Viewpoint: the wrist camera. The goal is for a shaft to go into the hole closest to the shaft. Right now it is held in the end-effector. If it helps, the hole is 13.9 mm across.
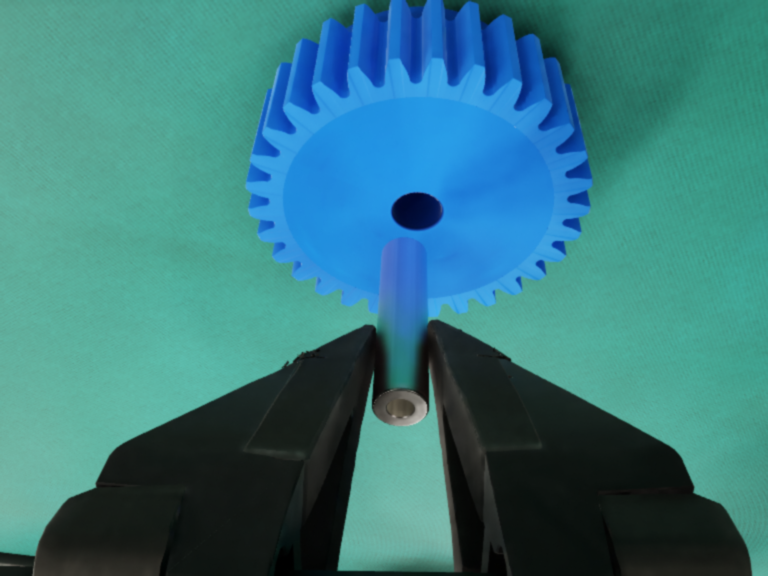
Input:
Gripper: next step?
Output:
Tilt the shaft's back end 9° farther from the camera, pivoting on its leading end. Move the shaft 3.4 mm right and 1.8 mm farther from the camera. Then slide it straight in.
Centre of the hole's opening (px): (417, 212)
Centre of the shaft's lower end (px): (404, 254)
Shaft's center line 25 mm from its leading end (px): (402, 317)
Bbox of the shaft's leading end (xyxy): [381, 236, 426, 272]
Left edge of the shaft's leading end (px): (381, 254)
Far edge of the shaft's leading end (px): (404, 272)
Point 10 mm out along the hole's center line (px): (417, 236)
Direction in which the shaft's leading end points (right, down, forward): [0.04, -0.64, 0.77]
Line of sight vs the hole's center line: 43°
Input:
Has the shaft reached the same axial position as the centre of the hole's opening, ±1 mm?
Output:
No
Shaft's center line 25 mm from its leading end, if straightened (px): (402, 328)
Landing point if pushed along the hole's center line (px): (405, 207)
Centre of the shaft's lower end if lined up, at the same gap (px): (417, 259)
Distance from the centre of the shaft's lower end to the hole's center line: 3.9 mm
